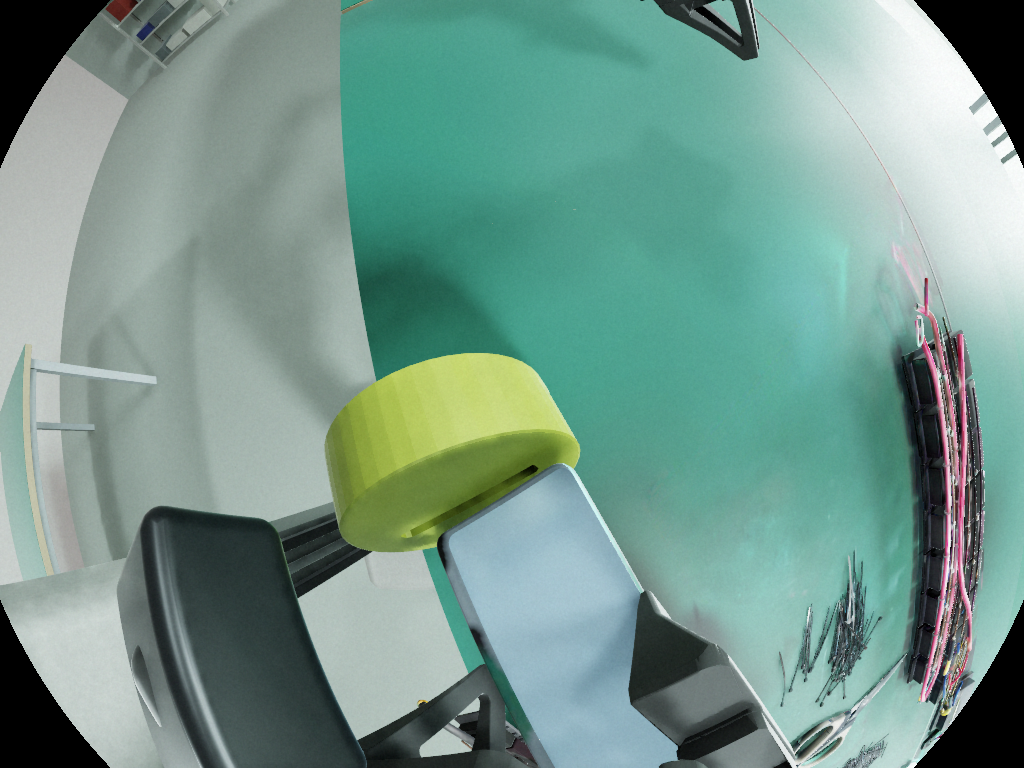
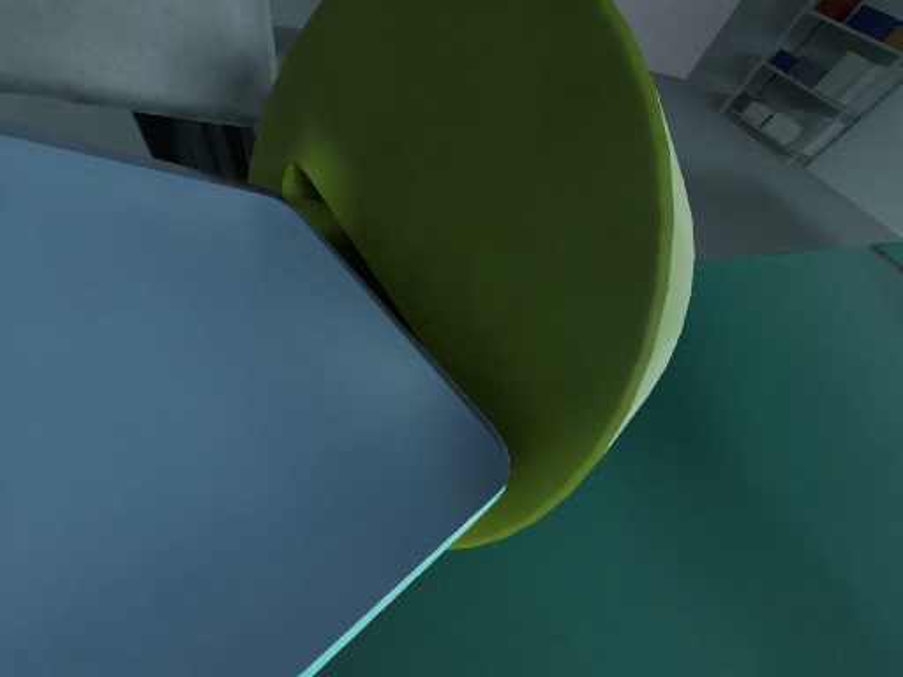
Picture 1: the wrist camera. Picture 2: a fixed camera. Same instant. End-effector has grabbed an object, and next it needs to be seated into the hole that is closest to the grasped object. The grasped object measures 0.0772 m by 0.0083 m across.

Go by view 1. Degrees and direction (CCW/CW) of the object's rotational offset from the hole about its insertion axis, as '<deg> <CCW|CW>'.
8.1 CCW

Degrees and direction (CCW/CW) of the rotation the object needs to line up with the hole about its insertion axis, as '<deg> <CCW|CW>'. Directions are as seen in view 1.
8.1 CW

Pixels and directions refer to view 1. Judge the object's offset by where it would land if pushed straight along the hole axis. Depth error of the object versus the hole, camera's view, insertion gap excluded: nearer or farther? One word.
nearer

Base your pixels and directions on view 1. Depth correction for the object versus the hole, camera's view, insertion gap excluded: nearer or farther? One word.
farther

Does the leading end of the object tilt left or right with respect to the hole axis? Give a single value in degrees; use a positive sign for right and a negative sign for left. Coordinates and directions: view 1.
-0.9

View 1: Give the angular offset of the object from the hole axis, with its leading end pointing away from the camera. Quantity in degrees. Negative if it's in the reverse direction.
0.6
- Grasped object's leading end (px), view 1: x=495, y=502
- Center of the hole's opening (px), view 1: x=466, y=505
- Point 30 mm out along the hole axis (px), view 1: x=489, y=561
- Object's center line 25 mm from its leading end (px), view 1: x=518, y=550
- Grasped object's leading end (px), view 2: x=370, y=306
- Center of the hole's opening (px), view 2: x=351, y=272
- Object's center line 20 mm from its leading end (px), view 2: x=256, y=309
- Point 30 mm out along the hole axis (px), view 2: x=193, y=260
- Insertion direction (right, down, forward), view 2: [0.62, -0.09, 0.78]
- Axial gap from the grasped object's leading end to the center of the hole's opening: 7.7 mm
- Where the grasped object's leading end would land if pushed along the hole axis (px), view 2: x=401, y=305
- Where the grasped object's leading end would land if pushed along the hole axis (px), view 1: x=489, y=487

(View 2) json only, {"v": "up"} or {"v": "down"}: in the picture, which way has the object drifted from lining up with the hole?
{"v": "down"}
